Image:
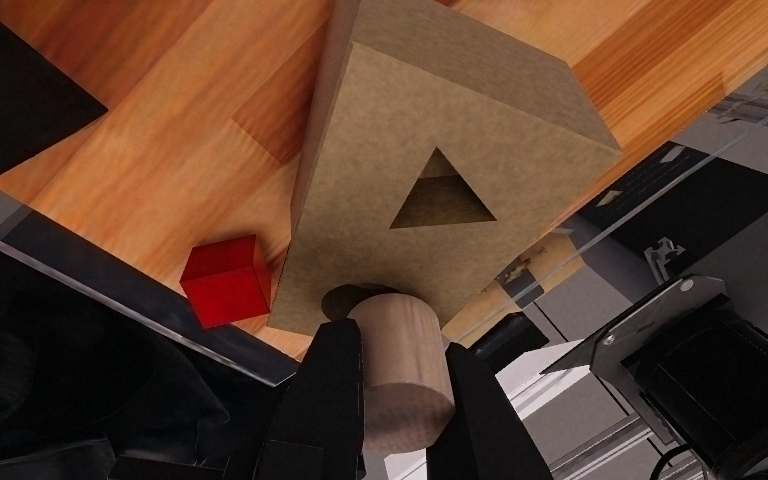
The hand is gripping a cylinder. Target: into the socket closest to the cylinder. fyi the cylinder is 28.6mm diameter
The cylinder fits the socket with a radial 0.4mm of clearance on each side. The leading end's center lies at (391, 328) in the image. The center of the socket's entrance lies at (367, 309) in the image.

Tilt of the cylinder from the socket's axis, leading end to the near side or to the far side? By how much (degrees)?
16 deg to the far side
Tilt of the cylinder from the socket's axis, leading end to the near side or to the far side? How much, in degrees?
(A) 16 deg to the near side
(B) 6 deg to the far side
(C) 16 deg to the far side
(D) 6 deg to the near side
C
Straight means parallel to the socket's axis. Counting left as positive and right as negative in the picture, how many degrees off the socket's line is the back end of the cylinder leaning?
-3°
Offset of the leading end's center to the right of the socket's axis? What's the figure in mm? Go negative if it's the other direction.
8
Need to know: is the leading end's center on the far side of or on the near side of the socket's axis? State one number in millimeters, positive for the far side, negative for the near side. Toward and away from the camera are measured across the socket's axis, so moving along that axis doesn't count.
-1
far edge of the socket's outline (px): (367, 332)
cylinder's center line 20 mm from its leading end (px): (394, 385)
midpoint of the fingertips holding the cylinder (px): (393, 358)
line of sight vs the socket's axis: 59 deg
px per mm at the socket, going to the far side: 1.7
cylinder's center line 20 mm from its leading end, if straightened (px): (389, 396)
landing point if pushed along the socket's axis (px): (392, 310)
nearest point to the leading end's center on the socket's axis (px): (365, 328)
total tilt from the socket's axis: 17 deg
